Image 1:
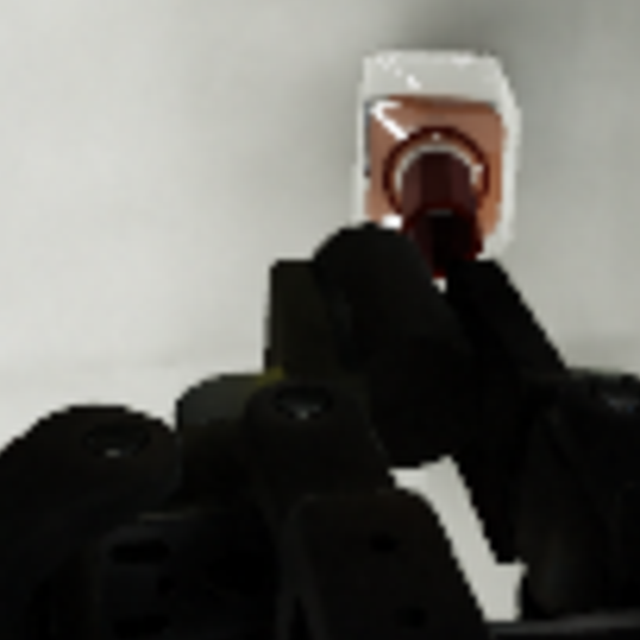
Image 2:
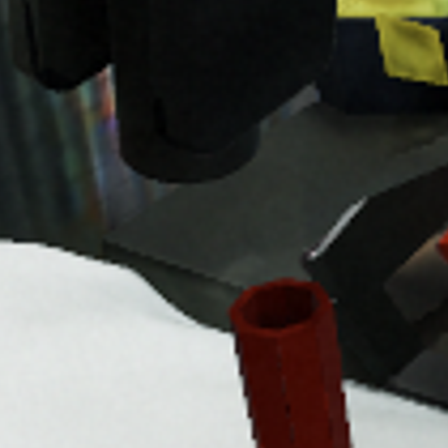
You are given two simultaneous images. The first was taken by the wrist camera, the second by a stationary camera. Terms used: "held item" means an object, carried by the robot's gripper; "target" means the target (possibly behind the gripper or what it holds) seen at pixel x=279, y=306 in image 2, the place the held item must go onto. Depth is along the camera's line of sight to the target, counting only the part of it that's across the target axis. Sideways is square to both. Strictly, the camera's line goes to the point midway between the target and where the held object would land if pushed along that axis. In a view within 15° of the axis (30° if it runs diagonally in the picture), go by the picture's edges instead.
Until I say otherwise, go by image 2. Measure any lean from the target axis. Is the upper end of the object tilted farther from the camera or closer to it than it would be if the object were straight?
closer
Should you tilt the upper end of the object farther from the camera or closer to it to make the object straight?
farther
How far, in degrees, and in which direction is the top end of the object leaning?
6° to the right
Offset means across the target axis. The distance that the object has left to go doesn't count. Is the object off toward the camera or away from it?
away
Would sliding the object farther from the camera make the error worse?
Yes
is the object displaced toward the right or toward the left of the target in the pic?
toward the left
